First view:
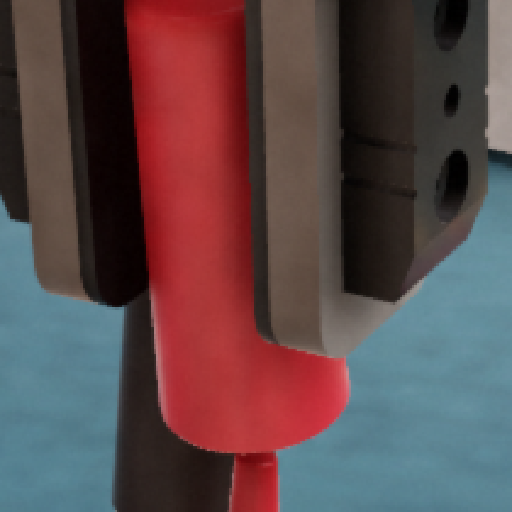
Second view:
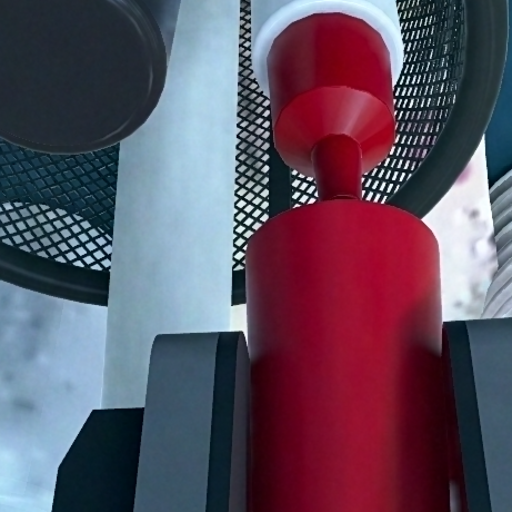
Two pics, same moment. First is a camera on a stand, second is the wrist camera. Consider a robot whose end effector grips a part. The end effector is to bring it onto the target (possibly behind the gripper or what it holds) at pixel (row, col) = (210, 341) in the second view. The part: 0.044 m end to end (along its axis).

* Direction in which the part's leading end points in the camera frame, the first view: [0.09, 0.87, 0.48]
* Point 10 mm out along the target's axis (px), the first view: [256, 356]
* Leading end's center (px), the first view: [255, 399]
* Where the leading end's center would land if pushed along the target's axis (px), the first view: [254, 455]
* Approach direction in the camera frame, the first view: [-0.01, 0.95, 0.32]

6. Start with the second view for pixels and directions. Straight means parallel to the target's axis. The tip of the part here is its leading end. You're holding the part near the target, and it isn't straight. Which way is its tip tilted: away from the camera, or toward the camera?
toward

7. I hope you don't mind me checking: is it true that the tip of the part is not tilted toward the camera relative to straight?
No
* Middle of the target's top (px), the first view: [256, 454]
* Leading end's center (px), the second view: [342, 254]

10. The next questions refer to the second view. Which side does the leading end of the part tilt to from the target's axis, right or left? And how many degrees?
0 degrees
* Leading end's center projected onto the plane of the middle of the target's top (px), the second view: [340, 211]
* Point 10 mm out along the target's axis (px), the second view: [343, 288]
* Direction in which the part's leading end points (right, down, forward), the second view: [-0.04, -0.85, 0.52]
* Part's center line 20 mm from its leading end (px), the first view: [233, 215]

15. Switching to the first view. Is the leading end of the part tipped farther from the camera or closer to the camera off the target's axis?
Farther

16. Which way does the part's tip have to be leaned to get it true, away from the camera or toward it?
Toward
